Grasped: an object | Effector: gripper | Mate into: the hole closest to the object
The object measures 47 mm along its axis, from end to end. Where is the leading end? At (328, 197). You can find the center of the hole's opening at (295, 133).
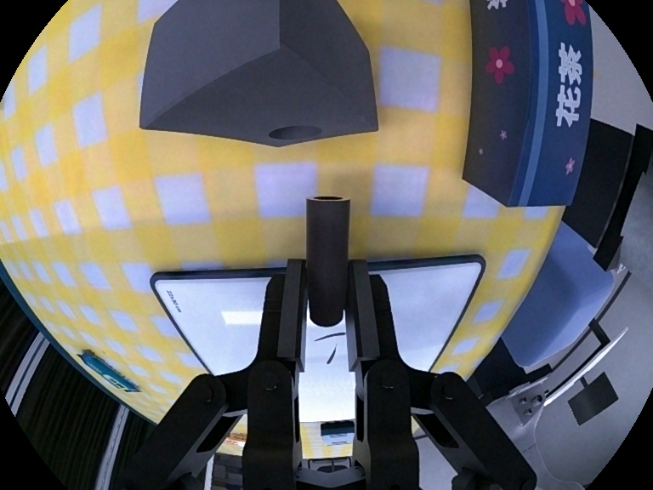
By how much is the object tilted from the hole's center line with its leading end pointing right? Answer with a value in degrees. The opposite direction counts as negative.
4
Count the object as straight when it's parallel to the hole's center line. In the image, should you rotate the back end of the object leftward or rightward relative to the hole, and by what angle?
Rightward, 4°
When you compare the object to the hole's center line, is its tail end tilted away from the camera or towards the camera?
Away
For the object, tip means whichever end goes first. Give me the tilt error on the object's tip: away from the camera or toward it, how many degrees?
Toward the camera, 4°
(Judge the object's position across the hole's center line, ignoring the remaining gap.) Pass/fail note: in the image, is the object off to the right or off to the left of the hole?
Off to the right
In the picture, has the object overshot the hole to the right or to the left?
It has overshot to the right.
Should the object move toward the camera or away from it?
toward
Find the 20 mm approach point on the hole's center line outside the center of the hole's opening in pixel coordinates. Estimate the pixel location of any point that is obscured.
(299, 197)
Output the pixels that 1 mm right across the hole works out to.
3.3
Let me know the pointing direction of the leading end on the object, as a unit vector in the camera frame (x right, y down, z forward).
[0.01, -0.96, -0.27]
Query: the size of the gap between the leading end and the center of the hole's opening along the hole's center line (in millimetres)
21 mm
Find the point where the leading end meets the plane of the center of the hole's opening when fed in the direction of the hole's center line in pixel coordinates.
(323, 137)
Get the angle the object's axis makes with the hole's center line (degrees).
6°
